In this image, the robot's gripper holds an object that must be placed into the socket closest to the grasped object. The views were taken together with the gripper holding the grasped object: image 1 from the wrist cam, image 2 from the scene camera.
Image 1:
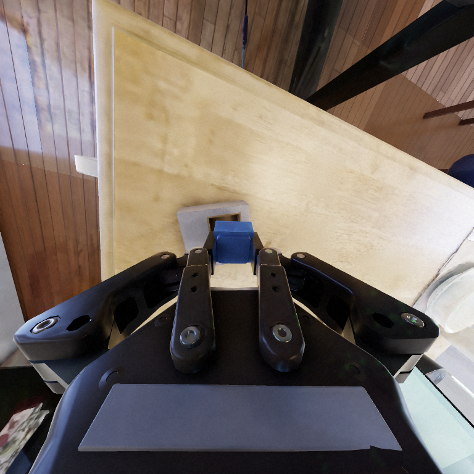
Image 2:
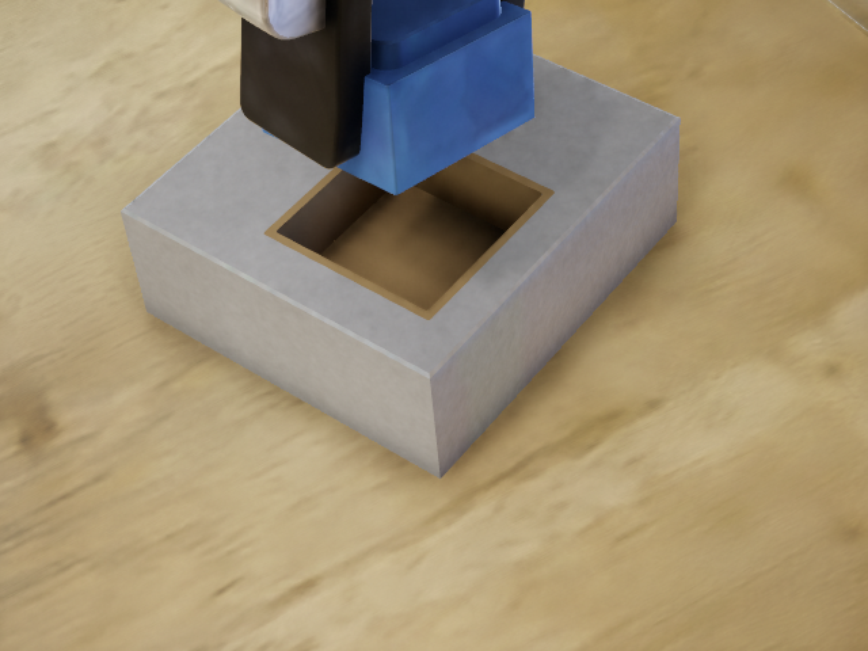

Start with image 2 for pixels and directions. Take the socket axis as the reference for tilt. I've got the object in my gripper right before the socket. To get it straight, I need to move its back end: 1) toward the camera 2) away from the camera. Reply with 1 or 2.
1

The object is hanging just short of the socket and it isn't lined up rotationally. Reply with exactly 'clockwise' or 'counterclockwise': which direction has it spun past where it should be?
clockwise

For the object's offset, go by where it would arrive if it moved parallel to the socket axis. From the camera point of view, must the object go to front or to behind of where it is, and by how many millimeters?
To behind, 5.2 mm

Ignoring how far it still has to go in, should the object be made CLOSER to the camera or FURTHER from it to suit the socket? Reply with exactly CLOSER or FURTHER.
FURTHER

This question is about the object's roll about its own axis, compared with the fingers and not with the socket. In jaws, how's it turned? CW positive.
+2°

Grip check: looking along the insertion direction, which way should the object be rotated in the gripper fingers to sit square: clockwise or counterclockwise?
Counterclockwise
